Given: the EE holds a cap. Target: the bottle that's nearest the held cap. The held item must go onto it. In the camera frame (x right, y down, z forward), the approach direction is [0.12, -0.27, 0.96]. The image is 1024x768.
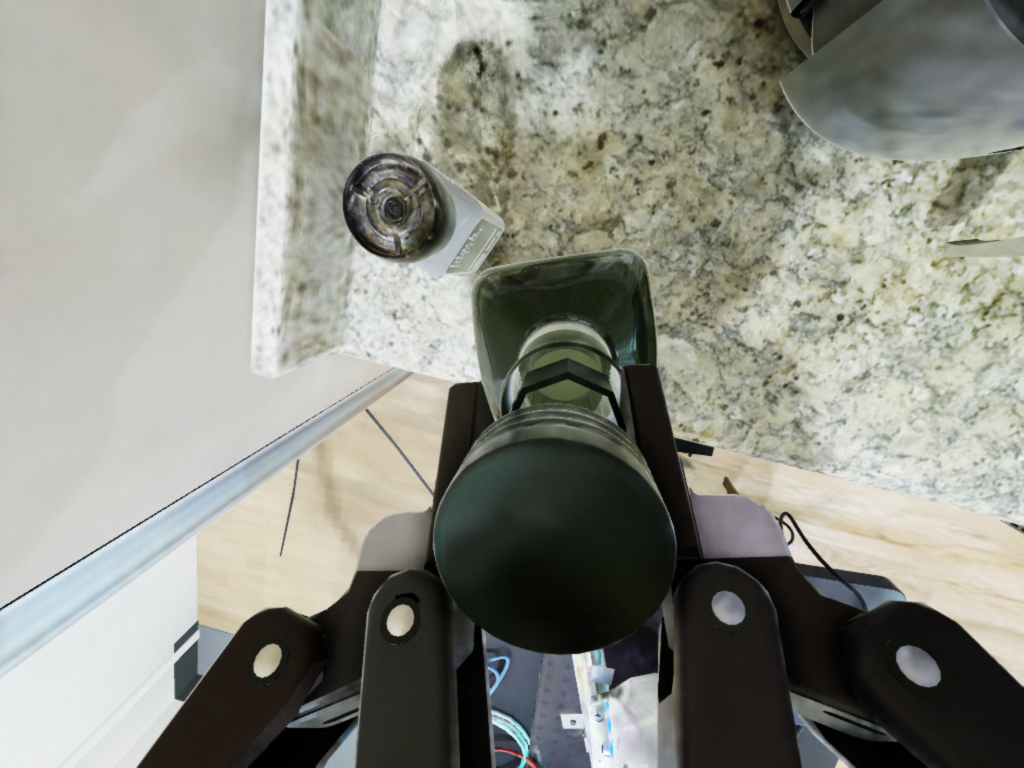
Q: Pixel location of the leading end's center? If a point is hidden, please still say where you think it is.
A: (554, 492)
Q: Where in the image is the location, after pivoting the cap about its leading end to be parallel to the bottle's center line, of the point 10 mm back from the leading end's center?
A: (552, 528)
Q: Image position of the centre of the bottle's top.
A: (564, 432)
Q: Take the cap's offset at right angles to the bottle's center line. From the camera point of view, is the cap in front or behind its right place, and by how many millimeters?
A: Behind, 2.6 mm
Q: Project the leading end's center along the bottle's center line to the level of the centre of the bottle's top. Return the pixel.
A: (556, 444)
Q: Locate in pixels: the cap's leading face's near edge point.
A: (555, 401)
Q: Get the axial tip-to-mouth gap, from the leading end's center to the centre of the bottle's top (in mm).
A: 19.7
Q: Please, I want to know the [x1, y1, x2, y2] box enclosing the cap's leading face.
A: [462, 401, 651, 574]
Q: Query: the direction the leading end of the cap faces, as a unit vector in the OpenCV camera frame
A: [0.12, -0.23, 0.97]
